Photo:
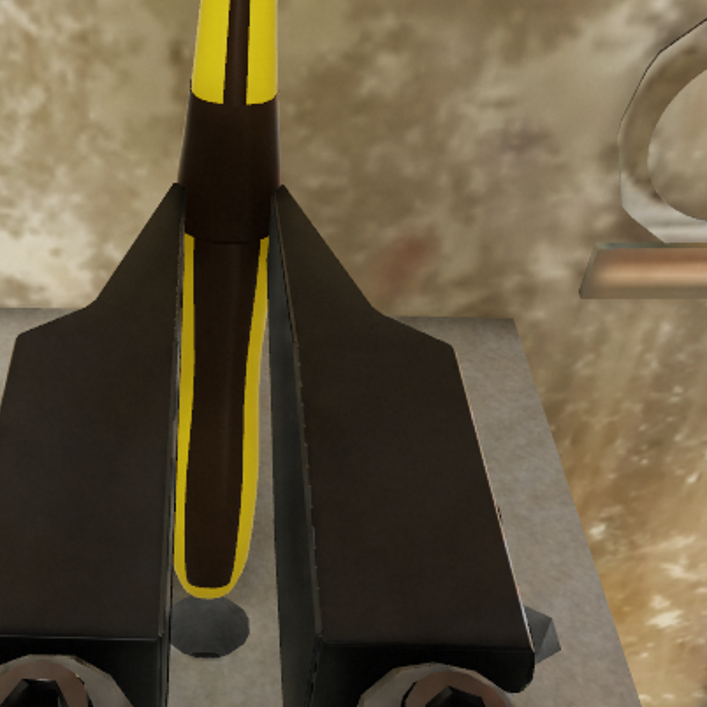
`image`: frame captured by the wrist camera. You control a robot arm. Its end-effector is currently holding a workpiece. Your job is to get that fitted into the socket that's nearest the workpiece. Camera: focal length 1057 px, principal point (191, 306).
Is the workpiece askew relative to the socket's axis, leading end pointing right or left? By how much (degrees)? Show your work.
Leading end at (207, 591)
50 mm back along its center line: (221, 324)
If it were straight, that would be at (216, 330)
The difference has a component of 4.6 px right
At about 8.74 px/mm, that's 4.6 / 8.74 = 0.5 mm
Its back end leans asin(0.5 / 50) = 1° that way, so its leading end points left
Final answer: Left, 1°
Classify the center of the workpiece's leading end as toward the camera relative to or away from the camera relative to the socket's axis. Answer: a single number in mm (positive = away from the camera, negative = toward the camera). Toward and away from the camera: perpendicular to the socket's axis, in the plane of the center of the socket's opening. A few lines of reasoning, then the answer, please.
Leading end at (207, 591), socket at (206, 625)
Gap along the axis ≈ 0.9 mm
Pushed straight in, it lands at (207, 595)
Its miss has a component of 30.6 px away from the camera
Scale that way ≈ 6.01 px/mm
Offset = 30.6 / 6.01 = 5.1 mm
Final answer: +5.1
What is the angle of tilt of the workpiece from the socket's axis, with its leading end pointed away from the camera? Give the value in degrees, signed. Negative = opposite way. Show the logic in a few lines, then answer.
If it were straight, the workpiece would be seen about 35° from end-on
It's seen about 36° from end-on
Its back end leans 36 - 35 = 1° away from the camera, so its leading end points toward the camera
Final answer: -1
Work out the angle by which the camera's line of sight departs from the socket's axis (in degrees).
33°
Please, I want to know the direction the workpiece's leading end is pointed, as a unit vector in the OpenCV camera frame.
[-0.02, 0.78, 0.62]
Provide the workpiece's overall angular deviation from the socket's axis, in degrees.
1°
